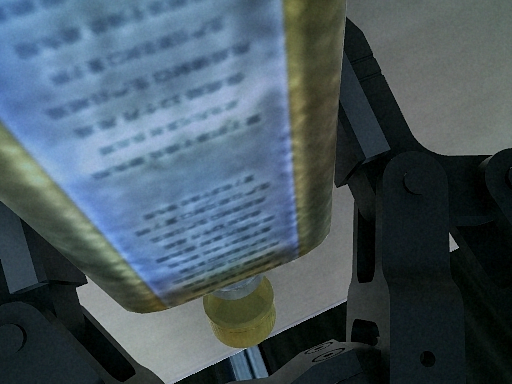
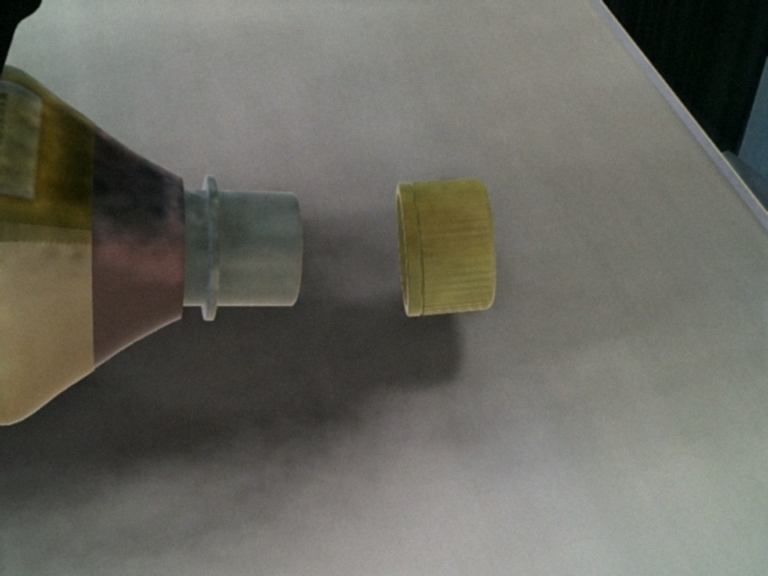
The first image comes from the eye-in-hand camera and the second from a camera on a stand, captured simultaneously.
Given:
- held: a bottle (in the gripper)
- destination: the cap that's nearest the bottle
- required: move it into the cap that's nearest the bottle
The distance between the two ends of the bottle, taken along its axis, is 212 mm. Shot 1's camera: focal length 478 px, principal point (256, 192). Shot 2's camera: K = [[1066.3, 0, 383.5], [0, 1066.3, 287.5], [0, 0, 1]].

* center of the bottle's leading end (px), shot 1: (232, 268)
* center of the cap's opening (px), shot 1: (238, 296)
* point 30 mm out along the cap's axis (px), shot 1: (228, 254)
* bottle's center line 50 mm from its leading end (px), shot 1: (207, 205)
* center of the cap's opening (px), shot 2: (402, 249)
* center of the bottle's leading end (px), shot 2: (293, 249)
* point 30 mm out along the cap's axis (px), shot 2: (270, 259)
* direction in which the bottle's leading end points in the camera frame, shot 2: [0.97, 0.00, 0.24]
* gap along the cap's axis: 24 mm
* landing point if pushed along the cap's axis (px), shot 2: (401, 241)
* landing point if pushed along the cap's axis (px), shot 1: (240, 301)
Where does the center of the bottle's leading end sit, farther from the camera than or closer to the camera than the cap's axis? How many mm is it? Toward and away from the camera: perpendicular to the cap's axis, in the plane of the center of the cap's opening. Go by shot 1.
closer, 3 mm
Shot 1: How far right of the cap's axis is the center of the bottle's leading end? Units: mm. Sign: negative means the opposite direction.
0
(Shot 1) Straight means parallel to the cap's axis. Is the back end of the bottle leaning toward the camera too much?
Yes
